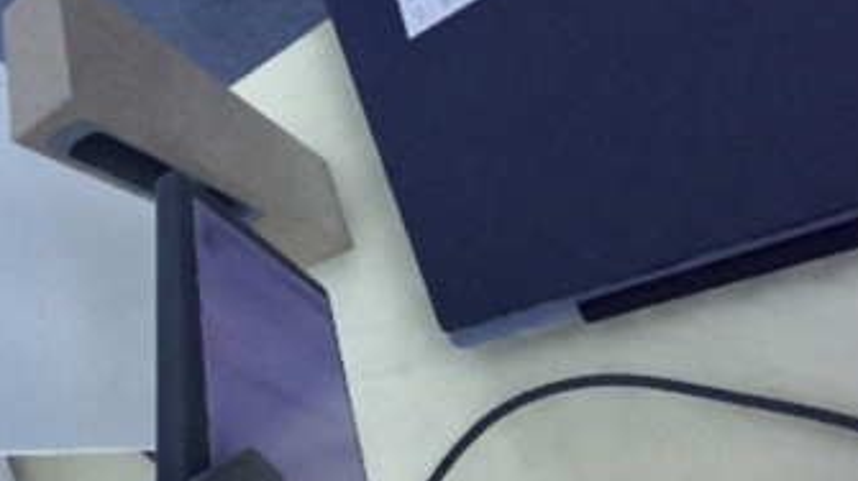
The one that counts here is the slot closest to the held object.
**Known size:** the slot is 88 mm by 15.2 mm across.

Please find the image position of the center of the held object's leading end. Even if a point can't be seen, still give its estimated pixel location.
(250, 238)
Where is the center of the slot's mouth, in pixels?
(172, 185)
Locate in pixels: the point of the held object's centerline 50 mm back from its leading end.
(269, 382)
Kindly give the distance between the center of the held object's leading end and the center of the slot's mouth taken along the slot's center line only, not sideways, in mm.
30.6 mm
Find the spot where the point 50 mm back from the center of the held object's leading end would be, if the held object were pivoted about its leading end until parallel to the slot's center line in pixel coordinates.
(289, 394)
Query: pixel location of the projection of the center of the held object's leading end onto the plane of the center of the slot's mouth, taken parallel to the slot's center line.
(230, 157)
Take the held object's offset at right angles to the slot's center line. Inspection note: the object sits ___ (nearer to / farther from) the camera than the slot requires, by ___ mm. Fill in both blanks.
Nearer to, 9.0 mm
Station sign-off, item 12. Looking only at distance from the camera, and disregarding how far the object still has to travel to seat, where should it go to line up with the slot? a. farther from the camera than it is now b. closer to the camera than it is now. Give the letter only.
a
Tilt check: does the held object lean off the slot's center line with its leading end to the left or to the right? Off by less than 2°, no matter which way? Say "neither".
Right
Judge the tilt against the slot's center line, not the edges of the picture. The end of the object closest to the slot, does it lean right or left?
It leans right.
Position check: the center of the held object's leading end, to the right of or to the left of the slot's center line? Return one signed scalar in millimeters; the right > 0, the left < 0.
21.8
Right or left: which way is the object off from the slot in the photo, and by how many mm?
Right, 21.8 mm
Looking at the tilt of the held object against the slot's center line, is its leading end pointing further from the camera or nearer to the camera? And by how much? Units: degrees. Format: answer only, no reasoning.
Further, 14.9°
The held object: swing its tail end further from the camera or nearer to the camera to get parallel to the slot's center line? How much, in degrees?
Further, 14.9°
